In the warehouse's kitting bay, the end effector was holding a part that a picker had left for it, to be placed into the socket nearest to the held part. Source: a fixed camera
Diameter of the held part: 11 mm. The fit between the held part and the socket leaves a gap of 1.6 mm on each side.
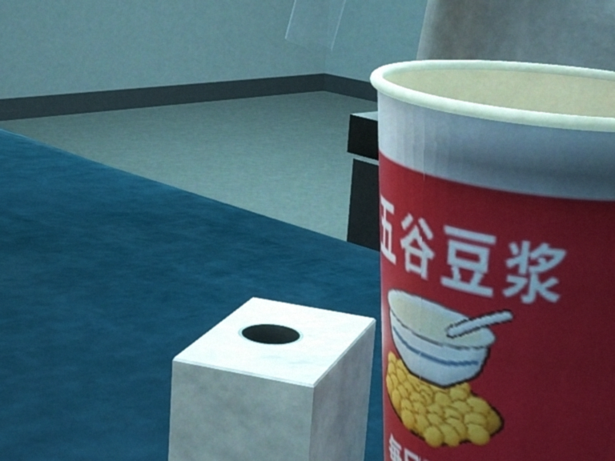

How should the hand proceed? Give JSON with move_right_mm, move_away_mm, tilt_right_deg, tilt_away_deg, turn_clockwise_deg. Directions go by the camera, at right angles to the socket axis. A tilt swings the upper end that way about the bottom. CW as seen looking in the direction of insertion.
{"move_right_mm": -4.4, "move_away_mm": 2.0, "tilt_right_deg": -11, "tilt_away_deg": 2, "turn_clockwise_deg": 0}
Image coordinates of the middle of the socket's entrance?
[270, 334]
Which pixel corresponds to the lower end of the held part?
[308, 44]
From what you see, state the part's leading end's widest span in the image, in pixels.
48
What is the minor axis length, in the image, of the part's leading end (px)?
7
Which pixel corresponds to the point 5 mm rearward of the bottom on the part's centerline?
[314, 22]
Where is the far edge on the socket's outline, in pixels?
[271, 324]
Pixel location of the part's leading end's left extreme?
[285, 37]
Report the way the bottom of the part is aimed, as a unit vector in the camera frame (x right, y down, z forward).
[-0.26, 0.92, 0.29]
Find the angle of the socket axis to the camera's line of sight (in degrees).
70
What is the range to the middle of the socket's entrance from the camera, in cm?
30.6 cm
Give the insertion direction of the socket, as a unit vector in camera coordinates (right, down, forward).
[-0.07, 0.96, 0.26]
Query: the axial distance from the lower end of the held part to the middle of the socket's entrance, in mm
71.3
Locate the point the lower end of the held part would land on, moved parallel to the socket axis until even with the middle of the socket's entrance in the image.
[288, 338]
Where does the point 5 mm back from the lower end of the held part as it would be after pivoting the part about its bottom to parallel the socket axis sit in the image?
[310, 22]
